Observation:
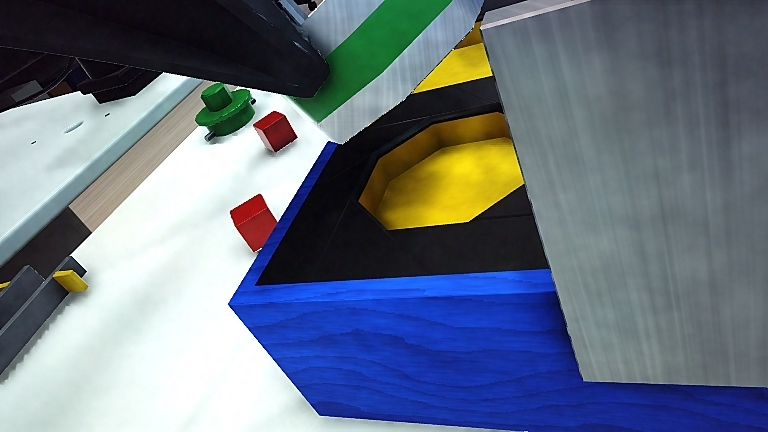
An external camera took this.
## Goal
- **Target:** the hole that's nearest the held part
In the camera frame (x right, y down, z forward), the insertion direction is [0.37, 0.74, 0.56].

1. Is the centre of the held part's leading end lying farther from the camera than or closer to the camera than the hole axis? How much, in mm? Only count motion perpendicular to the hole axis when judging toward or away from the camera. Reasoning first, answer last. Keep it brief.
Lower end at [402, 71], hole at [445, 159]
Gap along the axis ≈ 24.8 mm
Pushed straight in, it lands at [439, 165]
Its miss has a component of 3.1 px closer to the camera
Scale that way ≈ 2.22 px/mm
Offset = 3.1 / 2.22 = 1.4 mm
=> Closer, 1.4 mm

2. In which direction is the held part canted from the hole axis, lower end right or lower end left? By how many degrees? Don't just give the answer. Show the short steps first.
Lower end at [402, 71]
10 mm back along its center line: [369, 34]
If it were straight, that would be at [384, 26]
The difference has a component of 16.6 px left
At about 5.02 px/mm, that's 16.6 / 5.02 = 3.3 mm
Its top leans asin(3.3 / 10) = 19° that way, so its lower end points right
=> Right, 19 degrees

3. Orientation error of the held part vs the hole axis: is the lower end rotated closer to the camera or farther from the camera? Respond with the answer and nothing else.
Closer

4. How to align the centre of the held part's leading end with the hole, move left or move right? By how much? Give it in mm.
Right, 1.9 mm

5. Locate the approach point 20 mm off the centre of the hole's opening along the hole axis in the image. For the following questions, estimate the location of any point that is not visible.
[417, 85]

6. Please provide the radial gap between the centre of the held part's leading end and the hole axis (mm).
2.4 mm
